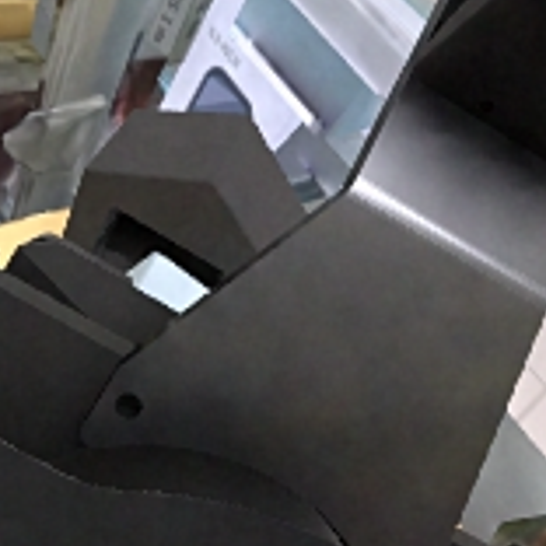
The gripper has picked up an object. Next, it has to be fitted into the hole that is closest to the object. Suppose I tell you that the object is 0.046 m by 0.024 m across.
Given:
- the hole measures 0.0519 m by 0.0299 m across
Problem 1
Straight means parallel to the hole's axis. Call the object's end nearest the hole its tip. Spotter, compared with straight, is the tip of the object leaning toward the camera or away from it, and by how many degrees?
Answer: Toward the camera, 10°

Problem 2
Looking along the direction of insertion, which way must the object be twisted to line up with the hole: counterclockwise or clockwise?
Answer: counterclockwise

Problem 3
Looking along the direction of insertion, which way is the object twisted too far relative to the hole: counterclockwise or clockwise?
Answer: clockwise

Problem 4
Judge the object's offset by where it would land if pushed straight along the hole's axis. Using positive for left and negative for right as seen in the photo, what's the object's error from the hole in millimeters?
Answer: -15.1 mm
